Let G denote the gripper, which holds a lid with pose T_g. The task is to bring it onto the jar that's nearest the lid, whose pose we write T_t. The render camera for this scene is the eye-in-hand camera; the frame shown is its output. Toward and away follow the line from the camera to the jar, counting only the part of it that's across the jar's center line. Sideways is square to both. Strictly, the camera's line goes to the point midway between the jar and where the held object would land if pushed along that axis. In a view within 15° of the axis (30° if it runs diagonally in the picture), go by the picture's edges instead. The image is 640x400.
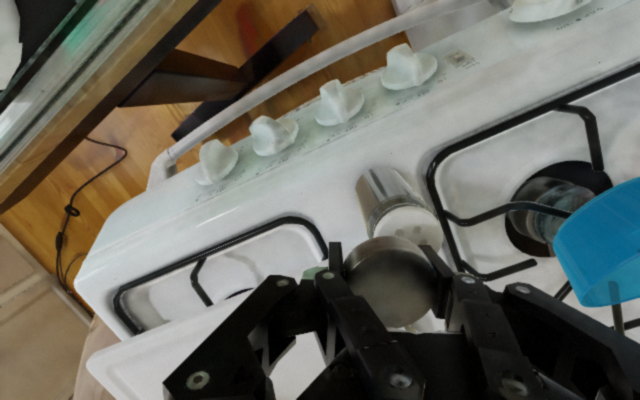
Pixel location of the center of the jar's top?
(409, 241)

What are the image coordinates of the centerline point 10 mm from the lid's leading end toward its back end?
(388, 286)

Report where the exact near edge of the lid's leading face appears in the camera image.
(367, 239)

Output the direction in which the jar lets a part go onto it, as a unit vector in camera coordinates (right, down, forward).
[0.01, -0.35, 0.94]

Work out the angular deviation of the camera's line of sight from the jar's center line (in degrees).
32°

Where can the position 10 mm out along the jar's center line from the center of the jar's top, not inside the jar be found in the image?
(414, 250)

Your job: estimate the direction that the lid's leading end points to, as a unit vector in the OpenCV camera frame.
[0.01, -0.33, 0.95]

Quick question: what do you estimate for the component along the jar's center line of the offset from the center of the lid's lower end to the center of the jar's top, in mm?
25.1 mm

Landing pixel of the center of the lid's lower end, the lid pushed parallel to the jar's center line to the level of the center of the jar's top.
(376, 249)

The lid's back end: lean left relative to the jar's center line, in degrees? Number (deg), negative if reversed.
-1
